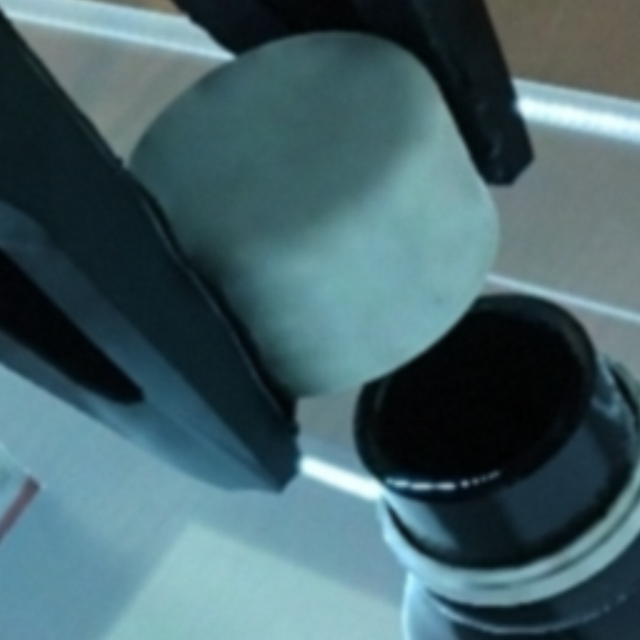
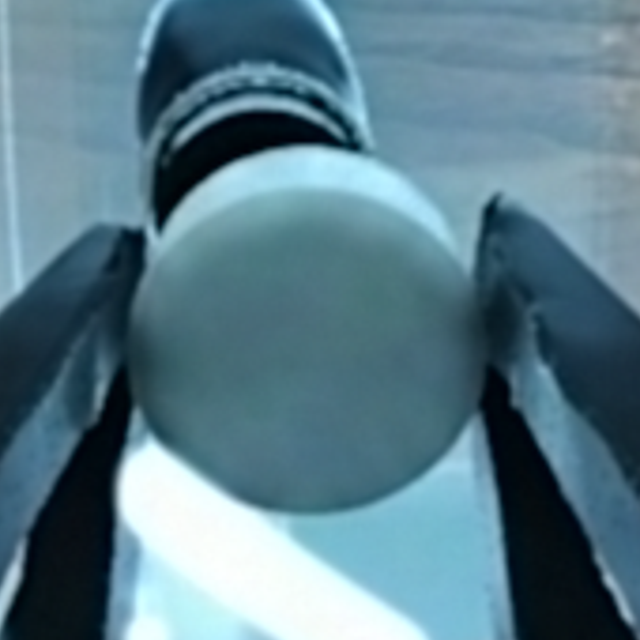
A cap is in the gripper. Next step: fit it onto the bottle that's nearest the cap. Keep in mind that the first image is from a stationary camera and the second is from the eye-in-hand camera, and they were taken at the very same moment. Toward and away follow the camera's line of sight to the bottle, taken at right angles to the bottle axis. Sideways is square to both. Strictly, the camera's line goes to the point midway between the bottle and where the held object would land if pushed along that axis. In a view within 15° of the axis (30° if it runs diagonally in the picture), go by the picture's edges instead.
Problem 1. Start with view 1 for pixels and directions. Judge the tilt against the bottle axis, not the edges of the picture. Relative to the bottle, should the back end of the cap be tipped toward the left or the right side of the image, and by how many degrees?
Toward the left side, 4 degrees
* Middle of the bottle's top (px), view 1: (469, 391)
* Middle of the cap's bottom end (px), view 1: (337, 271)
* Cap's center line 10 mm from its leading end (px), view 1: (295, 190)
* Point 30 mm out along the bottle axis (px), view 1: (339, 180)
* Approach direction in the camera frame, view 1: [0.44, 0.62, 0.65]
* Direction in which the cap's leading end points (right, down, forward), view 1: [0.39, 0.67, 0.63]
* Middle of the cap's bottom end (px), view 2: (307, 303)
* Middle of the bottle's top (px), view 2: (263, 216)
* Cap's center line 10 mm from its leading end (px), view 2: (307, 341)
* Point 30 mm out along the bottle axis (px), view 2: (276, 308)
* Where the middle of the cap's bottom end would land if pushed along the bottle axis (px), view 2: (293, 241)
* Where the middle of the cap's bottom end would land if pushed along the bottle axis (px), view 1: (426, 408)
